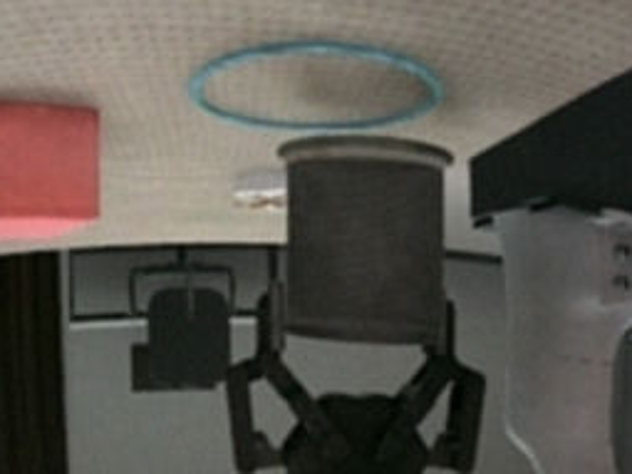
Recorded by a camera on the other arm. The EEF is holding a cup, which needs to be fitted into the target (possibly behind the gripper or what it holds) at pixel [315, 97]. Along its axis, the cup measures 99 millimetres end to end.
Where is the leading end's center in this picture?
(365, 149)
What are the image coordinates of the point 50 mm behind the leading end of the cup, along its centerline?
(364, 242)
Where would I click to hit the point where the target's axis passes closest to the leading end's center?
(317, 151)
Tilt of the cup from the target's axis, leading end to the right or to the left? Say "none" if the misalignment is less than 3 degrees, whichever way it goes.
none
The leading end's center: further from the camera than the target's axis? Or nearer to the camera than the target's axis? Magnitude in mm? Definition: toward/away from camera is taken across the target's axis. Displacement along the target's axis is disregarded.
Unclear from this view: somewhere between 19.0 mm nearer and 2.0 mm nearer. A closer look or another angle would help.
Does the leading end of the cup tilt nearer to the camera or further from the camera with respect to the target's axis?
Nearer
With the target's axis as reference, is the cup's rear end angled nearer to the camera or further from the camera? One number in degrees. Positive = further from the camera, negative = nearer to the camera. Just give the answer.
7
